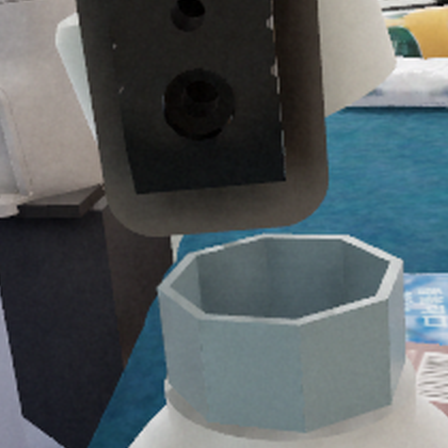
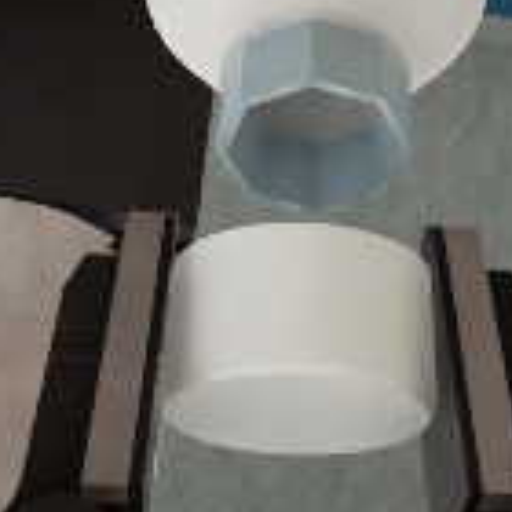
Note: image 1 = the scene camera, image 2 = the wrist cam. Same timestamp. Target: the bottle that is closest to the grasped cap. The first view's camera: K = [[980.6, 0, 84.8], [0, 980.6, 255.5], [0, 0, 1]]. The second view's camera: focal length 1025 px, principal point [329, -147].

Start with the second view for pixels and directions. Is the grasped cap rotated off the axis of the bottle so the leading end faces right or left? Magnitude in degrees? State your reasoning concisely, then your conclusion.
Leading end at [301, 279]
10 mm back along its center line: [298, 355]
If it were straight, that would be at [299, 346]
The difference has a component of 0.9 px left
At about 7.6 px/mm, that's 0.9 / 7.6 = 0.1 mm
Its rear end leans asin(0.1 / 10) = 1° that way, so its leading end points right
Final answer: Right, 1 degree
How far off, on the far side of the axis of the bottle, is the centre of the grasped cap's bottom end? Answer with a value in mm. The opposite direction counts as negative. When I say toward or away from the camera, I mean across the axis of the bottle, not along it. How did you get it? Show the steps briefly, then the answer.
The second view: leading end at [301, 279], bottle at [315, 150]
The first view: leading end at [245, 109], bottle at [279, 274]
Let g be the gap along the axis, d the offset away from the second view's camera, and s the offset to the right in the second view
s ≈ -1.7 mm
In the second view it looks 17.2 mm out along the axis: 0.75 g + 0.67 d = 17.2
In the first view it looks -2.5 mm across the axis (right is positive): -1.0 d + 0.06 s = -2.5
Solving: g = 20.8 mm, d = 2.4 mm
Final answer: +2.4
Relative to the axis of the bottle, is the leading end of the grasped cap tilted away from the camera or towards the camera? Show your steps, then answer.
Leading end at [301, 279]
10 mm back along its center line: [298, 355]
If it were straight, that would be at [299, 346]
The difference has a component of 10.8 px away from the camera
At about 4.48 px/mm, that's 10.8 / 4.48 = 2.4 mm
Its rear end leans asin(2.4 / 10) = 14° that way, so its leading end points towards the camera
Final answer: Towards
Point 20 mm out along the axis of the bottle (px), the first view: [267, 118]
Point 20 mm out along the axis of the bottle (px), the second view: [313, 262]
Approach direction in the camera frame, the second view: [0.00, -0.53, 0.85]
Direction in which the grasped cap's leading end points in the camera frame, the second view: [0.01, -0.72, 0.70]
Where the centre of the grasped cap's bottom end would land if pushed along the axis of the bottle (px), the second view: [303, 161]
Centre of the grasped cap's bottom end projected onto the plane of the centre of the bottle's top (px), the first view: [258, 270]
